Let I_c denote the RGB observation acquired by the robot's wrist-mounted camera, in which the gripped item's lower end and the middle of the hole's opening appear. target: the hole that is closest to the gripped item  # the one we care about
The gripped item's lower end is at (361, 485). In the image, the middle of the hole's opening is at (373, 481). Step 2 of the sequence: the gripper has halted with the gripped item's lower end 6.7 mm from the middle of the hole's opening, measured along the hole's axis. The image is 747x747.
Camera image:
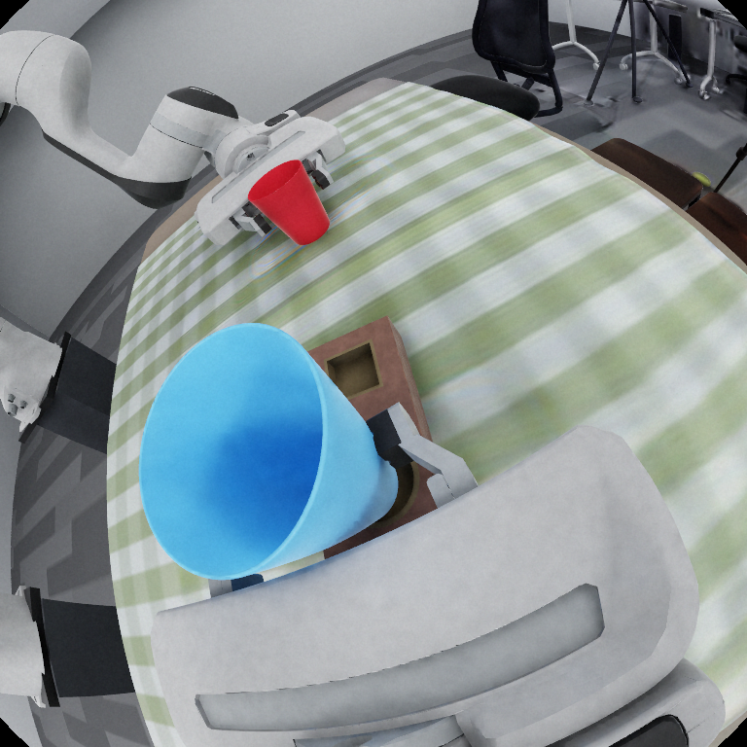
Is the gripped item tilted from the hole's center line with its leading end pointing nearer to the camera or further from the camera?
further
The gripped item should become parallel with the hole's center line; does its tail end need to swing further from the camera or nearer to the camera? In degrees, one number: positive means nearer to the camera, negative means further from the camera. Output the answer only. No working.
-4
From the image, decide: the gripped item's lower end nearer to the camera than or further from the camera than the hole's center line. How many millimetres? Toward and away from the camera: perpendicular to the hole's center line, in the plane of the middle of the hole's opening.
further, 3 mm
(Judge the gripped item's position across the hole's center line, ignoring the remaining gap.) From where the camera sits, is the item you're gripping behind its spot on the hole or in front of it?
Behind
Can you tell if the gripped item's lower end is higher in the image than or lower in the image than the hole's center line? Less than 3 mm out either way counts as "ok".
lower
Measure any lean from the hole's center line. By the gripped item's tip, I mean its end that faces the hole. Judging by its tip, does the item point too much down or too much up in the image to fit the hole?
up
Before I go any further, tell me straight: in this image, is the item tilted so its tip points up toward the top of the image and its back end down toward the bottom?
Yes
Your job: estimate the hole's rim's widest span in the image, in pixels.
82 px
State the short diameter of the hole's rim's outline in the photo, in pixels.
75 px
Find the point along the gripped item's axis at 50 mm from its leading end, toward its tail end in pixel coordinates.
(315, 474)
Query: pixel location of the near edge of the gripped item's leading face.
(396, 498)
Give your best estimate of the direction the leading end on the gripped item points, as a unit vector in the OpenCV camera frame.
[0.35, 0.38, 0.86]
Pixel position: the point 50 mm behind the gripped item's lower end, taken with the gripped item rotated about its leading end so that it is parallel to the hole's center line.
(311, 466)
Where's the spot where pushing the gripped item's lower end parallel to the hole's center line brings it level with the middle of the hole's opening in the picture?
(366, 487)
